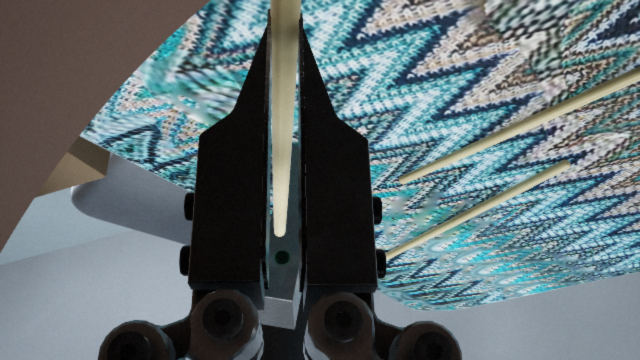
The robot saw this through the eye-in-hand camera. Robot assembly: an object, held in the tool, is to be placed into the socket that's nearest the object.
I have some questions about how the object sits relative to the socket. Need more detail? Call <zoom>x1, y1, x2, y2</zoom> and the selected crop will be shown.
<zoom>230, 170, 330, 270</zoom>
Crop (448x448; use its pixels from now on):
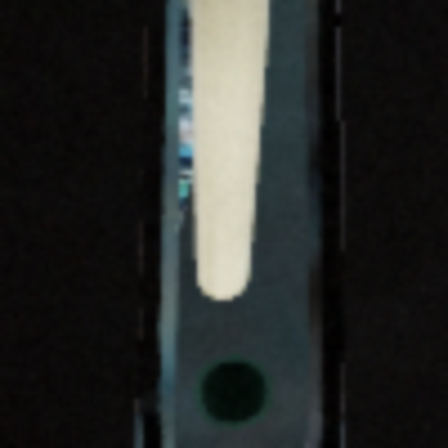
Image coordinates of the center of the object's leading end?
(222, 276)
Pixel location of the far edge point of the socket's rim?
(230, 361)
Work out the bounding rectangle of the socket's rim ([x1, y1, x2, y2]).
[201, 361, 266, 422]
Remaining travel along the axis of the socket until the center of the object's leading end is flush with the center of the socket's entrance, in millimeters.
30 mm
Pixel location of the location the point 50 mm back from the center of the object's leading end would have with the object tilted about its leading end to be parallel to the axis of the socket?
(200, 61)
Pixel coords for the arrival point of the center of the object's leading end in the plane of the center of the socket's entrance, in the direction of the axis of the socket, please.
(233, 376)
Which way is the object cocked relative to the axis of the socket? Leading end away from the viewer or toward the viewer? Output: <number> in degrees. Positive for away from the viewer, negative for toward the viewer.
12
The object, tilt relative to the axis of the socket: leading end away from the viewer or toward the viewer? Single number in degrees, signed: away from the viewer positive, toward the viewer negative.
12
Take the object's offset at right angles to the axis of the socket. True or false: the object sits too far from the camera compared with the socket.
True
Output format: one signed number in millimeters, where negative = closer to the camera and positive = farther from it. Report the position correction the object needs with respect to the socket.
-2
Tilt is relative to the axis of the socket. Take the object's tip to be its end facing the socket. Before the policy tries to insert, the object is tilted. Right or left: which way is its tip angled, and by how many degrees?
Left, 2 degrees
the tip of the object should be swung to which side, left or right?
right
